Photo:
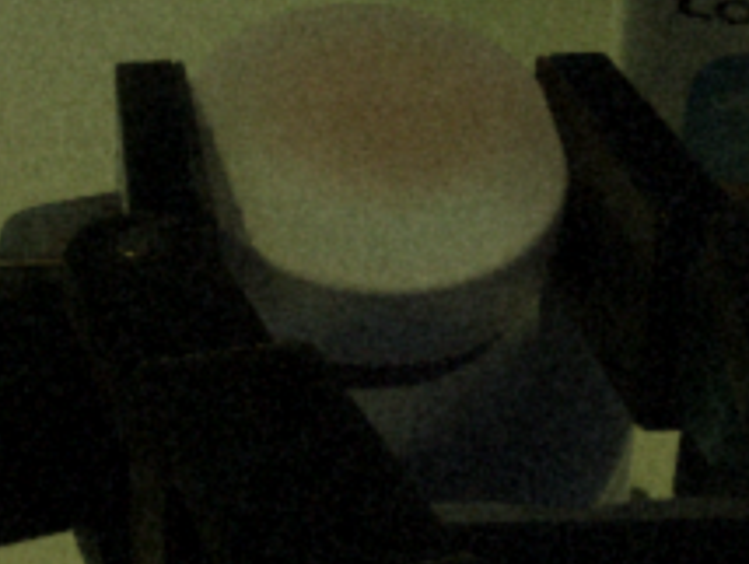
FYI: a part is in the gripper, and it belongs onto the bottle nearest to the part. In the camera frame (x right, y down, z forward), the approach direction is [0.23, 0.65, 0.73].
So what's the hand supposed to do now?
Swing the part's upper end 11.2 degrees left and 5.6 degrees towards the camera, pivoting on its leading end. Then push it straight on.
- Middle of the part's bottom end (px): [360, 209]
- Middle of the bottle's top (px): [370, 244]
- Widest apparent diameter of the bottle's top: 322 px
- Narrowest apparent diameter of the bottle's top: 272 px
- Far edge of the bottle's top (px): [348, 117]
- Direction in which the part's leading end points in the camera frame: [0.04, 0.74, 0.68]
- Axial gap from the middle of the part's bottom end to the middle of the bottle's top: 6.8 mm
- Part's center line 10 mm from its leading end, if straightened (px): [351, 155]
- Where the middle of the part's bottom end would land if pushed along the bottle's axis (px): [366, 244]
